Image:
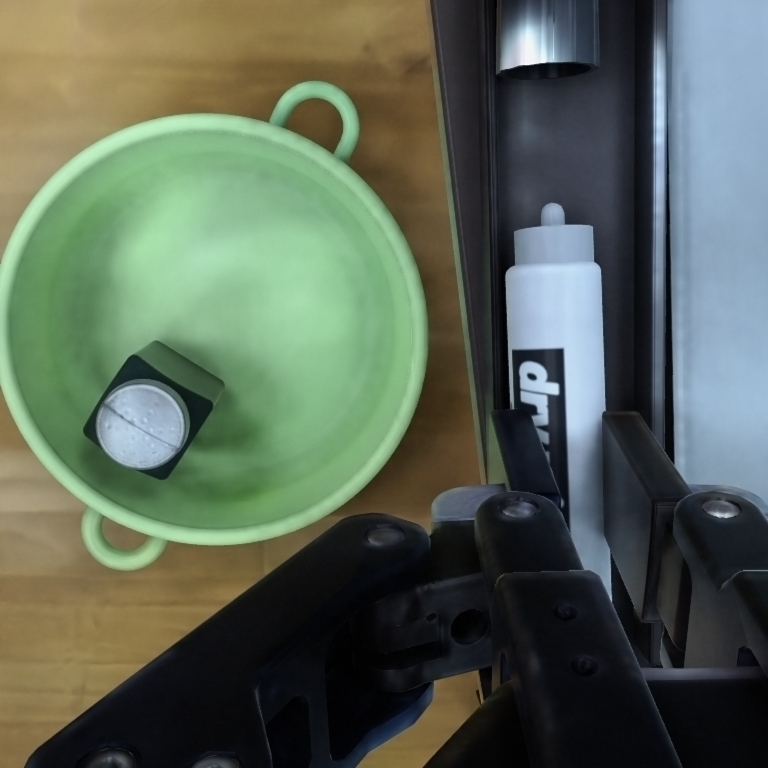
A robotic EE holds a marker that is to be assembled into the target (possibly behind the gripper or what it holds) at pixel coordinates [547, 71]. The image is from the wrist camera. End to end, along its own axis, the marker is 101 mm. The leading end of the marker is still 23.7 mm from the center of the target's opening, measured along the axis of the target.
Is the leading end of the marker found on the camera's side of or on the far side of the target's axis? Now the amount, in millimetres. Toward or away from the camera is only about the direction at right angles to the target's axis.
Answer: Camera's side, 1.5 mm
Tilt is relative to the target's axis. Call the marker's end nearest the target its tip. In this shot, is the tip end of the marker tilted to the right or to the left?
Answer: It's tilted to the left.
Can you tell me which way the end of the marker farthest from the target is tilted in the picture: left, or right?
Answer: Right
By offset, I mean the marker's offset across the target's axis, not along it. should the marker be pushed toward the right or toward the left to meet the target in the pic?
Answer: toward the left
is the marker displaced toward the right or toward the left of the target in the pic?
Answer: toward the right
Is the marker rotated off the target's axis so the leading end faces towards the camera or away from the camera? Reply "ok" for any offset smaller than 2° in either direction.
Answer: Away
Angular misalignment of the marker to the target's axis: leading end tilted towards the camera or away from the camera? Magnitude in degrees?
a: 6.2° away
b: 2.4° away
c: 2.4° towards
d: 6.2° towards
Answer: a
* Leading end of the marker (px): [552, 202]
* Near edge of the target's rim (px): [547, 63]
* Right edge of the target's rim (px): [591, 68]
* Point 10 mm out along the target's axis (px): [547, 127]
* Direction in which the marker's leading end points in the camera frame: [-0.04, -1.00, -0.05]
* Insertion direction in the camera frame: [-0.04, -0.99, -0.16]
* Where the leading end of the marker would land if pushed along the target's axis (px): [551, 69]
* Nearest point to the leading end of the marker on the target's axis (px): [548, 202]
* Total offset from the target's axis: 1.7 mm
